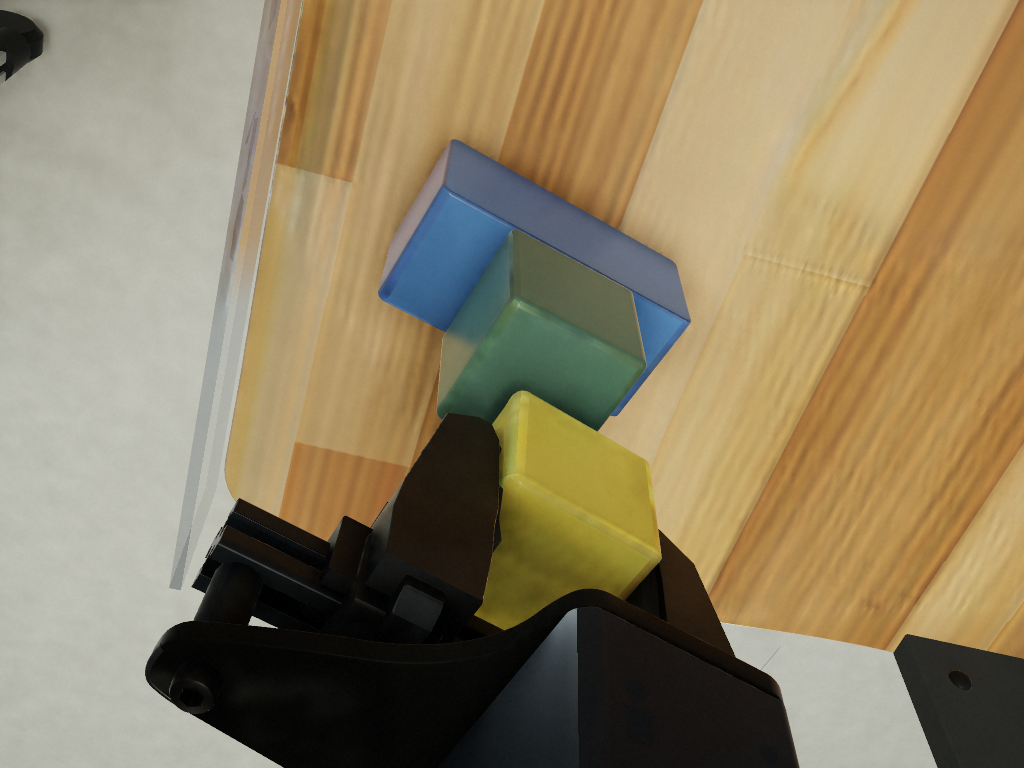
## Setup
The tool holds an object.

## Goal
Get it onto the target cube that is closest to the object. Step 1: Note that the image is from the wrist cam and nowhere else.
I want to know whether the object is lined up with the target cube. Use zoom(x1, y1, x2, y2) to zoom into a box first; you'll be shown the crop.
zoom(300, 200, 800, 700)
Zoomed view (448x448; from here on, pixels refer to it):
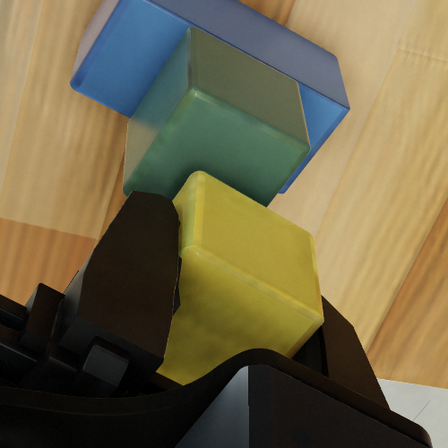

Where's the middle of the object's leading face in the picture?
(217, 252)

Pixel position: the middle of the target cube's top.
(215, 173)

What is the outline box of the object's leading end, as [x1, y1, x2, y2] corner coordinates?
[118, 164, 318, 332]

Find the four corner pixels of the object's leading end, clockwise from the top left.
(195, 164), (318, 235), (236, 332), (118, 269)

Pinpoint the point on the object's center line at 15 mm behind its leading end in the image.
(215, 294)

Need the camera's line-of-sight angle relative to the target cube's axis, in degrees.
34

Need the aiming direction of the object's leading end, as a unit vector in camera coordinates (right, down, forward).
[0.04, -0.48, 0.88]

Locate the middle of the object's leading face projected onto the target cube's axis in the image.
(216, 198)

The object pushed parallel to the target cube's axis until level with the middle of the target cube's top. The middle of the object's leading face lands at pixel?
(216, 226)

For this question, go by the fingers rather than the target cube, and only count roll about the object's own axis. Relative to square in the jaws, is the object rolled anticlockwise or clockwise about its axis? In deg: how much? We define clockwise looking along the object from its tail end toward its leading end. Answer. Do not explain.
1° clockwise

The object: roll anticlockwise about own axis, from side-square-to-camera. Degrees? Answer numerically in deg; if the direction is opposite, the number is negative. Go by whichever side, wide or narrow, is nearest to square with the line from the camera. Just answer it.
-32

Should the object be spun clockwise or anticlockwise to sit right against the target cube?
anticlockwise

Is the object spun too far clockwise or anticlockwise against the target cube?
clockwise

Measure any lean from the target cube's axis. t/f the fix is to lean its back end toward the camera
false

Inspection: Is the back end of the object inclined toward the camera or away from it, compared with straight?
The back end is inclined 5° toward the camera.

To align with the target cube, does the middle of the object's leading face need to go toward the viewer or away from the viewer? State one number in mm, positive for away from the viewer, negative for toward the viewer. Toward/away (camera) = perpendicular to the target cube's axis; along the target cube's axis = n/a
-13.6

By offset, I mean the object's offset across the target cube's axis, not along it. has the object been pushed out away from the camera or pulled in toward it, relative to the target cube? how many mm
pushed out away from the camera, 13.6 mm

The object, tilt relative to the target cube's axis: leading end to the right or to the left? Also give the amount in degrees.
2° right
